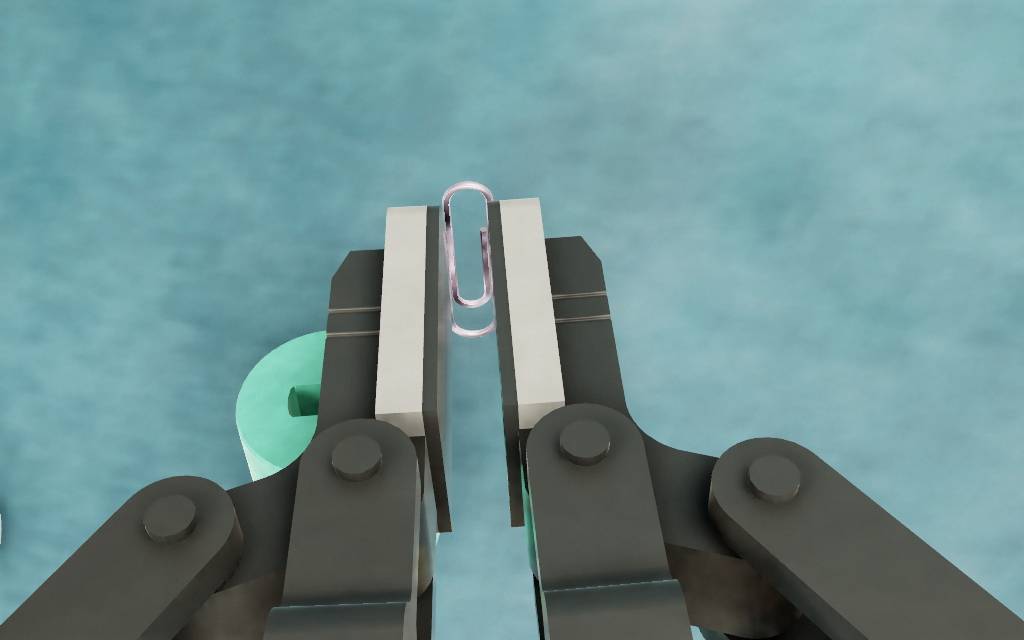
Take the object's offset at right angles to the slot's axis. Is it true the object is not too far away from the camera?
No
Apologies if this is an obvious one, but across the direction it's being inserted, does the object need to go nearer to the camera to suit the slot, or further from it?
nearer
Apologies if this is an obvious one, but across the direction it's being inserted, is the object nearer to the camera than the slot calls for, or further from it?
further
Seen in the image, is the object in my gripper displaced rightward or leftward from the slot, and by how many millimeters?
Rightward, 21.5 mm
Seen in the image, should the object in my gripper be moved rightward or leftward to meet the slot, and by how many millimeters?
Leftward, 21.5 mm
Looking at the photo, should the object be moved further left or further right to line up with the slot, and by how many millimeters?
Further left, 21.5 mm
